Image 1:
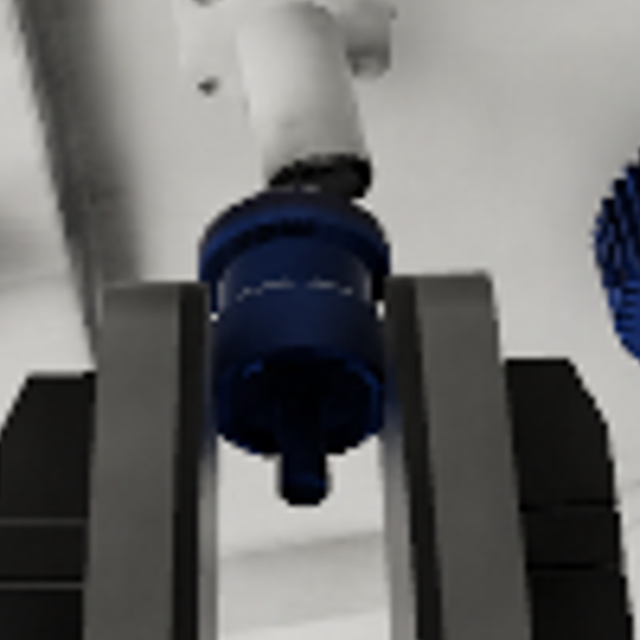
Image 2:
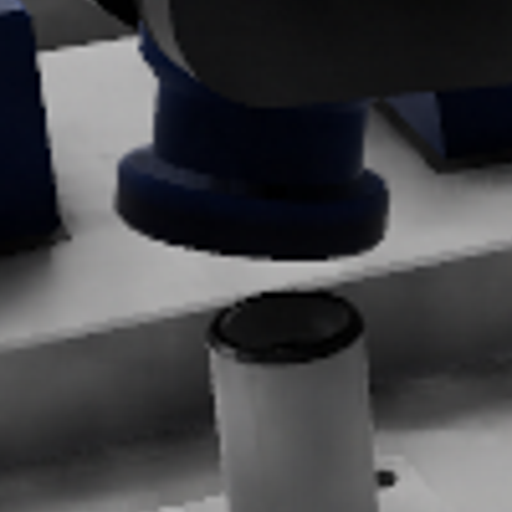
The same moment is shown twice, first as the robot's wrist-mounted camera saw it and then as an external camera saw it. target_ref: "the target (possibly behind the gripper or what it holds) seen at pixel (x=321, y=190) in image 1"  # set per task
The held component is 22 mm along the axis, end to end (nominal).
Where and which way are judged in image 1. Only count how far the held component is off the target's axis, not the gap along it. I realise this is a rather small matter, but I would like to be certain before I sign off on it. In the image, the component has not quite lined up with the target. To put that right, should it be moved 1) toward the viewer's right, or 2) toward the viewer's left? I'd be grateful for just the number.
1

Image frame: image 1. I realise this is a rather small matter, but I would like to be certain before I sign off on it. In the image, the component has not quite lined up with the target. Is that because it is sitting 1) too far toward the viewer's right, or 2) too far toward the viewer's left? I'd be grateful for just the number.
2

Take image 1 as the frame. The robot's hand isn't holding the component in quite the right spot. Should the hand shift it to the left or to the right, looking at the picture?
It should shift it to the right.

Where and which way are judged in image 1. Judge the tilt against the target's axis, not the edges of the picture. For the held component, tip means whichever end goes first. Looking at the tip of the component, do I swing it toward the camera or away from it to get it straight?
Toward

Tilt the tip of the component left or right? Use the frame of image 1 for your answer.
Left
